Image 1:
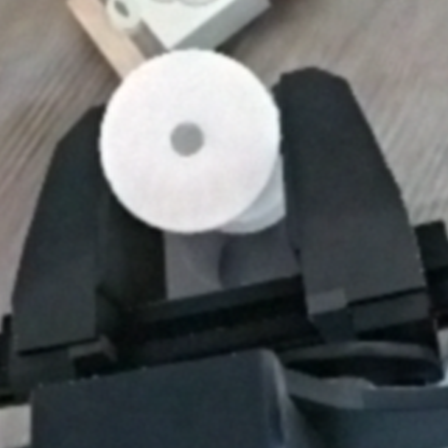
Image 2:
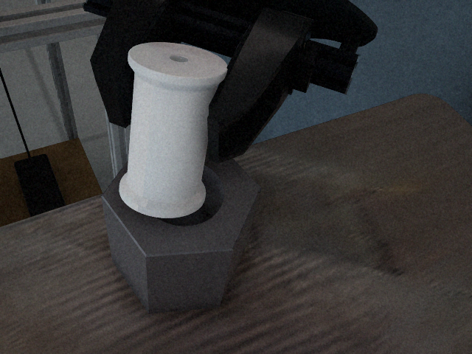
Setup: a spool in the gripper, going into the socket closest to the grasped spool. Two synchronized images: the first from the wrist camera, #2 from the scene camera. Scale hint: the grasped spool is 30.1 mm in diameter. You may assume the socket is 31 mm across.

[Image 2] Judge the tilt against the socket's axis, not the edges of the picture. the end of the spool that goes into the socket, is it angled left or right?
left

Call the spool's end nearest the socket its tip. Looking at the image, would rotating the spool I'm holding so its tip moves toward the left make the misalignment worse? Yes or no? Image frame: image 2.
Yes

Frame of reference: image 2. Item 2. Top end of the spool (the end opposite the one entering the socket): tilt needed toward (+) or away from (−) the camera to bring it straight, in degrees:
20°

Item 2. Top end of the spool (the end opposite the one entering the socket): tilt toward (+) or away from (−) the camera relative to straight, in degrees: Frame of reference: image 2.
-20°

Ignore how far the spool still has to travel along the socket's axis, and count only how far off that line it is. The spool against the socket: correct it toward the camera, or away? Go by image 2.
away

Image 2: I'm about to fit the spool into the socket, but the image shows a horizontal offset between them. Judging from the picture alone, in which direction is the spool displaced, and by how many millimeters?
Left, 8 mm.

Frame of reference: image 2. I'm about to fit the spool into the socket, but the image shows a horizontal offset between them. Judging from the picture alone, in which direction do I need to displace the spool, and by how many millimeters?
Right, 8 mm.
